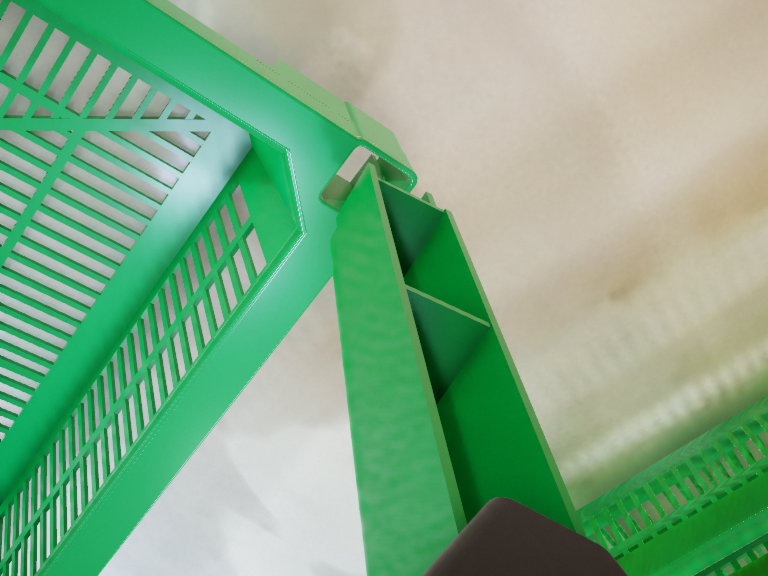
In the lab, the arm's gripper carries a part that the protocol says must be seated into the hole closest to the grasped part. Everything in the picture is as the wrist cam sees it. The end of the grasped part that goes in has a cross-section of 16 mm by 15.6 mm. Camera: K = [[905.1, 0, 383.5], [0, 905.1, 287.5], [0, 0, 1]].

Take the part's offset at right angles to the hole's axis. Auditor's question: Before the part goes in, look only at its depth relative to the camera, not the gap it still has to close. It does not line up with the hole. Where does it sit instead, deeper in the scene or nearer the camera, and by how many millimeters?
Nearer the camera, 3 mm

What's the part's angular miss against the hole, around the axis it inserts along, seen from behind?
7 degrees counterclockwise

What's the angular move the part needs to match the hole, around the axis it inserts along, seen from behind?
7 degrees clockwise

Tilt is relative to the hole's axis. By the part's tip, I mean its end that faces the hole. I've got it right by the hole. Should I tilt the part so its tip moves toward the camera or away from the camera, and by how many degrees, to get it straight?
Tip toward the camera, 4°

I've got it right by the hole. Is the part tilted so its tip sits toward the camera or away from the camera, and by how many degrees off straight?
Tip away from the camera, 4°

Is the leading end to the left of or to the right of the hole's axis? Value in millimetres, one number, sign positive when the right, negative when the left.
2

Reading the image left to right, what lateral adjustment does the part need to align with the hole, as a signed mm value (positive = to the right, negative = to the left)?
-2 mm

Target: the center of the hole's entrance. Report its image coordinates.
(366, 189)

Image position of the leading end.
(382, 208)

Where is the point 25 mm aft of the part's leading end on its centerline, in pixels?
(395, 260)

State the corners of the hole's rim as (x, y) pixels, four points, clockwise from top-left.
(358, 143), (414, 179), (372, 232), (317, 198)

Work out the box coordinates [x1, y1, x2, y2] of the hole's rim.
[317, 143, 414, 232]

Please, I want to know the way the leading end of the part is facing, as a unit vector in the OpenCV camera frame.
[-0.10, -0.47, 0.87]

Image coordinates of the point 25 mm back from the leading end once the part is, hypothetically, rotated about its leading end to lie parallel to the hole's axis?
(404, 264)

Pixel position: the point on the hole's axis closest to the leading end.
(378, 221)

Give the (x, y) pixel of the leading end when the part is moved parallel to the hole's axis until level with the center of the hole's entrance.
(369, 176)

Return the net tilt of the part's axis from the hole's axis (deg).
5
